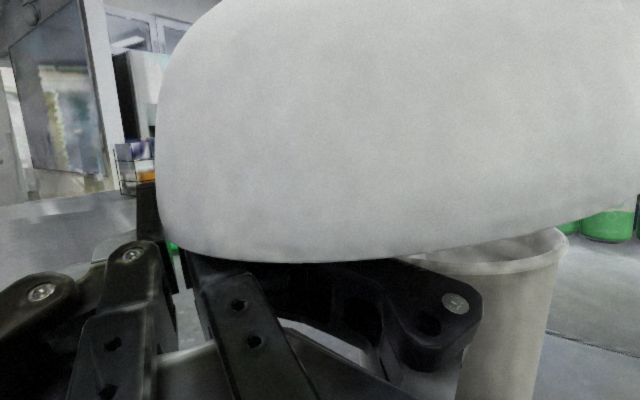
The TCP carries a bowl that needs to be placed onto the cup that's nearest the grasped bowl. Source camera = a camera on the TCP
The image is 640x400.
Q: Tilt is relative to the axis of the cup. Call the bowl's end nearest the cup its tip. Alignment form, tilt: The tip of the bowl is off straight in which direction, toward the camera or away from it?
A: The tip is off straight by 5° away from the camera.

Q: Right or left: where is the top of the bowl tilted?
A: left

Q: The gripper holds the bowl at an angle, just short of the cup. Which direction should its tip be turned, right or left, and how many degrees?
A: Left, 6 degrees

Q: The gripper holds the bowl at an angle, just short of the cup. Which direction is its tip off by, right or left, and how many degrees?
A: Right, 6 degrees

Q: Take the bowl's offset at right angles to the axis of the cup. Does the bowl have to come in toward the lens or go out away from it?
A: out

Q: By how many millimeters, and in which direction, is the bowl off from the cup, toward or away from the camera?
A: 10.7 mm toward the camera

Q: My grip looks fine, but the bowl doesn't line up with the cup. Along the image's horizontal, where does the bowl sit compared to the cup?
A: To the left of it.

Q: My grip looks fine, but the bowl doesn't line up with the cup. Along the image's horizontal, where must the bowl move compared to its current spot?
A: To the right of it.
